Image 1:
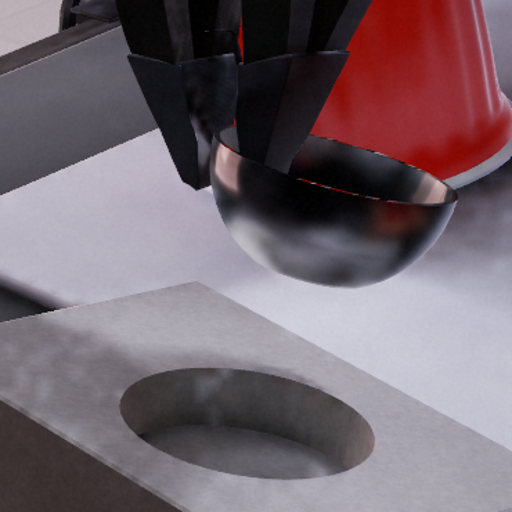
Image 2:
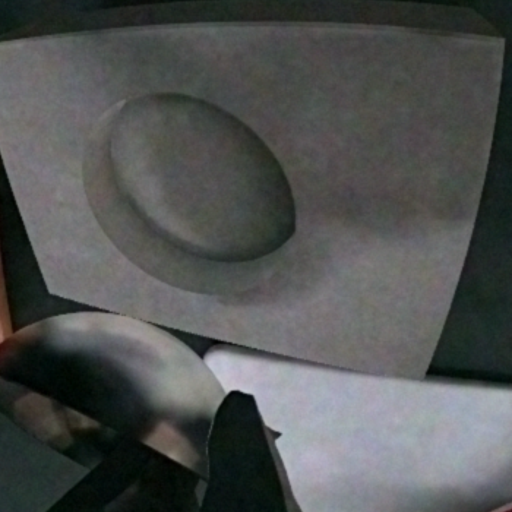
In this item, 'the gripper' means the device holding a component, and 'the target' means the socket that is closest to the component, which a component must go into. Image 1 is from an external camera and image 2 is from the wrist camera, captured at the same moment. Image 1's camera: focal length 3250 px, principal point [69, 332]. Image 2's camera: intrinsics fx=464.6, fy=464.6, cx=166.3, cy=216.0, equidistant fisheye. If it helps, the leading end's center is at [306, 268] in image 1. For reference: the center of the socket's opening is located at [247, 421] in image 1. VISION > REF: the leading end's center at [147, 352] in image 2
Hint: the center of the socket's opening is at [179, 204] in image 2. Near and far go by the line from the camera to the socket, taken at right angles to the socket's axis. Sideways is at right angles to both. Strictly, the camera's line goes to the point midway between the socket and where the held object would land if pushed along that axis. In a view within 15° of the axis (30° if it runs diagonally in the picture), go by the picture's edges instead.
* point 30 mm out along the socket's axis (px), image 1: [269, 286]
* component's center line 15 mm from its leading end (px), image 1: [326, 198]
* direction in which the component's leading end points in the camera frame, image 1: [-0.24, 0.93, 0.26]
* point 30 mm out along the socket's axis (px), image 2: [108, 291]
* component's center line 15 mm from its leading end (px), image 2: [113, 418]
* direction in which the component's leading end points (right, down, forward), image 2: [0.39, -0.67, 0.63]
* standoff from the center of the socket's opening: 29.5 mm
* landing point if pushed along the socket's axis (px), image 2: [205, 262]
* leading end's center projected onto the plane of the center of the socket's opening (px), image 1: [284, 398]
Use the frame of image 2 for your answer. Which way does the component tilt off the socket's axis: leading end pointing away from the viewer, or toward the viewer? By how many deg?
8° toward
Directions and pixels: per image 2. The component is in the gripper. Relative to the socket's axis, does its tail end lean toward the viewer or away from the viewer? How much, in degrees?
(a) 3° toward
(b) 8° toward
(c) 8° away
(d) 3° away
c
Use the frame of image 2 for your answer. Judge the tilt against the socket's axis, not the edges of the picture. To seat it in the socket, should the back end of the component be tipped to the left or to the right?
left
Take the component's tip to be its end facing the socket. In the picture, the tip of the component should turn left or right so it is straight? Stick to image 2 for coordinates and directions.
right
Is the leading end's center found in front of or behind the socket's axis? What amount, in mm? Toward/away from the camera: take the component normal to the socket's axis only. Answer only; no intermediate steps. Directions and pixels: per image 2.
10.1 mm behind
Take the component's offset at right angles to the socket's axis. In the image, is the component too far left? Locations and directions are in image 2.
No
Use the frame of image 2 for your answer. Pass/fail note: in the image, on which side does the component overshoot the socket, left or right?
Right
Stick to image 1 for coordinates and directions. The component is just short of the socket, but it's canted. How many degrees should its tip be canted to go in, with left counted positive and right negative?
-6°
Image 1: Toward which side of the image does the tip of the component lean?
Left
